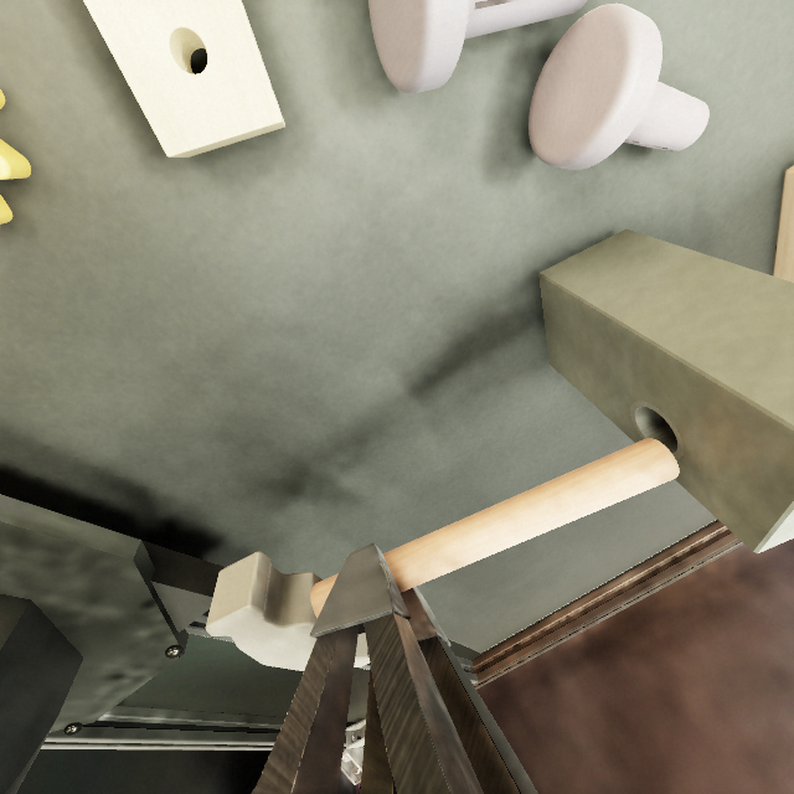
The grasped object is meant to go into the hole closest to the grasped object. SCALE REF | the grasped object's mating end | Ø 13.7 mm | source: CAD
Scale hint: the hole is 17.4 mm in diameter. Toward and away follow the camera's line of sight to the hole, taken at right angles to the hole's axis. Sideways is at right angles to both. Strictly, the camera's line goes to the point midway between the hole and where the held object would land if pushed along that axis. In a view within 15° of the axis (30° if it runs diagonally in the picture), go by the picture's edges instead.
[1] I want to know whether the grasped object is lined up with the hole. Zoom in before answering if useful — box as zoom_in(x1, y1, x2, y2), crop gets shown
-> zoom_in(484, 330, 794, 640)
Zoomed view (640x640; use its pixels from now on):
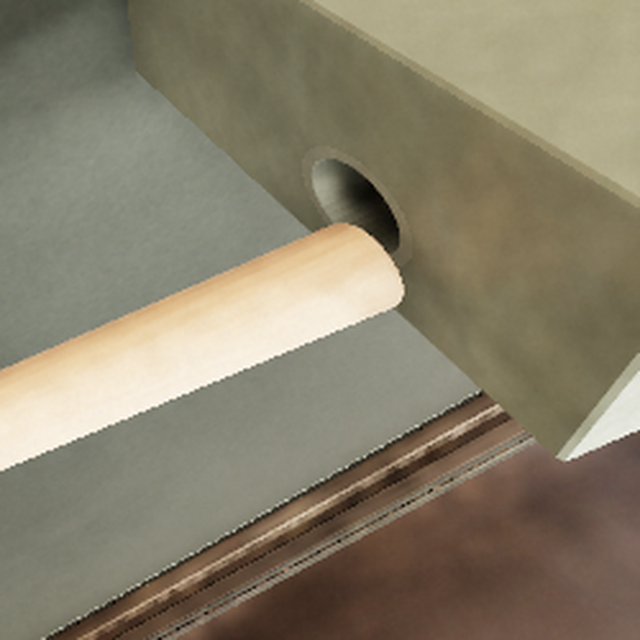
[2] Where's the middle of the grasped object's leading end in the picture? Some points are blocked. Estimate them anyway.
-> (373, 259)
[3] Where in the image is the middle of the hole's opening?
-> (353, 206)
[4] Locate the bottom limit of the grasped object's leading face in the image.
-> (404, 301)
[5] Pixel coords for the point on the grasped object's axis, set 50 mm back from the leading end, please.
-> (65, 391)
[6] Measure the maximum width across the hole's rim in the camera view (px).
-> 119 px
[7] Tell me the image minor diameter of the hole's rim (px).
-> 54 px
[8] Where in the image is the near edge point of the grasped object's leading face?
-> (392, 253)
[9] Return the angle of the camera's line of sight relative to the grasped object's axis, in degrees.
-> 69°
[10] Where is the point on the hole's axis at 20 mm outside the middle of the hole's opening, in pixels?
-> (238, 259)
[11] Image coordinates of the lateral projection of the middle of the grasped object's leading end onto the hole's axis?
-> (324, 219)
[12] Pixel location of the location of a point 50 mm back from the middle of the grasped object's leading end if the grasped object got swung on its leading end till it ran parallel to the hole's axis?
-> (70, 399)
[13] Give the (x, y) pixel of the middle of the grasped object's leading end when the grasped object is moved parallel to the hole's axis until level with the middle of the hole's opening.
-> (405, 245)
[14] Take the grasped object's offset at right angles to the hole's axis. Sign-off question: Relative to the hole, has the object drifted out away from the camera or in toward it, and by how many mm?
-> In toward the camera, 5 mm
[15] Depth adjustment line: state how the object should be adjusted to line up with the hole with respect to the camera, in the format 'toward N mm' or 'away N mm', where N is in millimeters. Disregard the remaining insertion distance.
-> away 5 mm
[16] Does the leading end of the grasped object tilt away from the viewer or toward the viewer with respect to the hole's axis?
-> Toward
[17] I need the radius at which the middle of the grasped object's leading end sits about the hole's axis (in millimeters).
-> 10 mm
